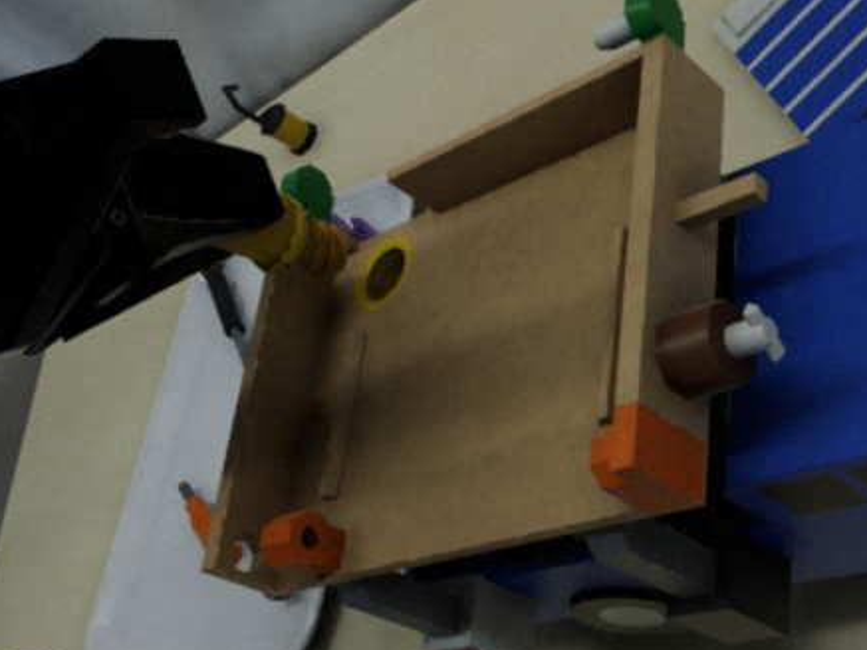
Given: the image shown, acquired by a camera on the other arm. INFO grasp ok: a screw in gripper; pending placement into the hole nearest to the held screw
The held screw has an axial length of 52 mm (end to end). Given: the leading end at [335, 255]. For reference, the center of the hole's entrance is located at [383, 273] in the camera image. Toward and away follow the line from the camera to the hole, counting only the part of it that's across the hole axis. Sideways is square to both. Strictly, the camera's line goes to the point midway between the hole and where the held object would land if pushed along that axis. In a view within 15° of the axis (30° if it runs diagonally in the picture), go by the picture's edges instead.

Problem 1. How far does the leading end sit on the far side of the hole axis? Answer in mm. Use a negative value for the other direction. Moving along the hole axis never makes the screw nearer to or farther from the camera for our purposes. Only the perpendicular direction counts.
1.2
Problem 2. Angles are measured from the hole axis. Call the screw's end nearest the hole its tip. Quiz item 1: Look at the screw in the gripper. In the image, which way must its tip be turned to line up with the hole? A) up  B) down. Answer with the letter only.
B
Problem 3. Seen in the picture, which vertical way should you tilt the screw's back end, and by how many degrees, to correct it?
Up, 8.5°
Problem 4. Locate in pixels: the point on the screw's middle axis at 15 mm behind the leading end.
[297, 241]
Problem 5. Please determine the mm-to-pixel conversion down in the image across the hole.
3.0
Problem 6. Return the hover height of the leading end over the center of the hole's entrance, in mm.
17.8
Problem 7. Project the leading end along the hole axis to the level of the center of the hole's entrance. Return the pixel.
[377, 279]
